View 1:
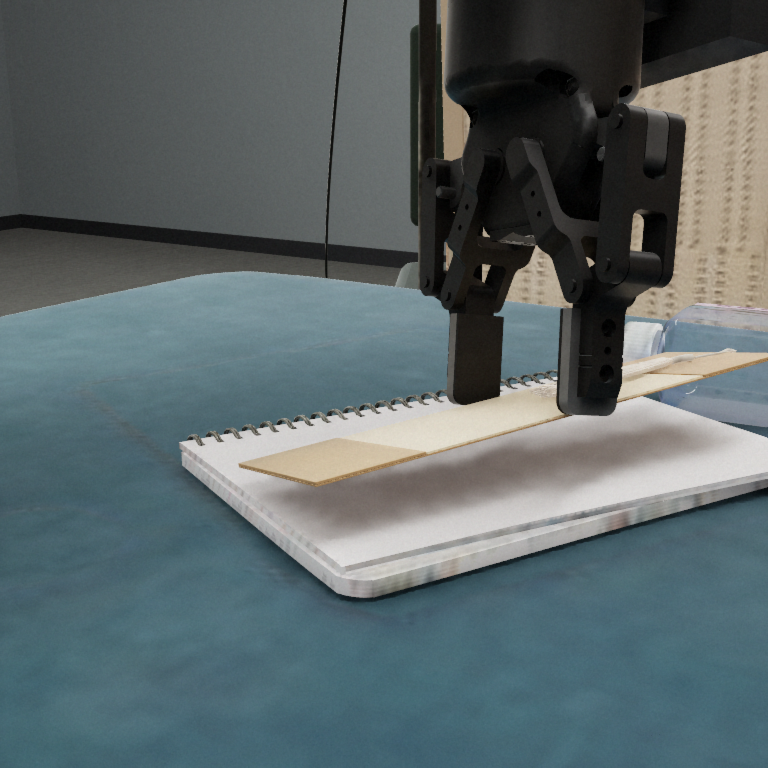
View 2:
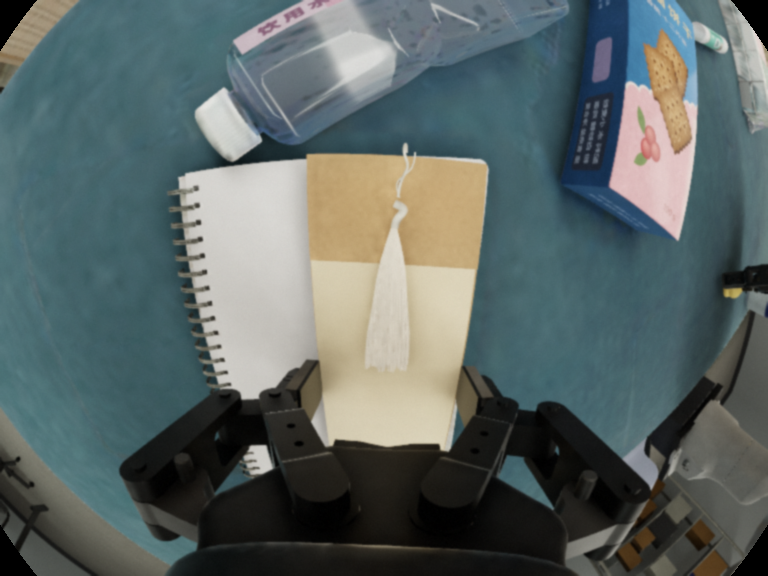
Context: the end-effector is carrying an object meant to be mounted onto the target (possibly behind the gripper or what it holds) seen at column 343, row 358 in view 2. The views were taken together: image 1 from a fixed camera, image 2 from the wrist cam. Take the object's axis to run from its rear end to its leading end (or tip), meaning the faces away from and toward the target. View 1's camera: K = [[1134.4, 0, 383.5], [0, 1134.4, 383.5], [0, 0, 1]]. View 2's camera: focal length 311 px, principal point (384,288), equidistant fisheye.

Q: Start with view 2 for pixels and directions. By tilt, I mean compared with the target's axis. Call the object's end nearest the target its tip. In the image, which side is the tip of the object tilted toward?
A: Right
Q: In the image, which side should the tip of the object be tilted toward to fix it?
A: Left
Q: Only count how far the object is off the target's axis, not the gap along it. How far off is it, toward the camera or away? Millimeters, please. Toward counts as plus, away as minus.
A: -3 mm
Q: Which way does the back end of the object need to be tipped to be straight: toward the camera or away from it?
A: The back end needs to be tipped toward the camera.
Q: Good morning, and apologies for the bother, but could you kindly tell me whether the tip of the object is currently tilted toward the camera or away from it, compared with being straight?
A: Toward
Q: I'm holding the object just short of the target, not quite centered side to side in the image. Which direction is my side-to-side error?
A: Rightward.
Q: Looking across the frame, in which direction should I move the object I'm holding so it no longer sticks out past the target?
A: To the left.
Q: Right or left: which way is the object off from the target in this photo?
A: It's off to the right.
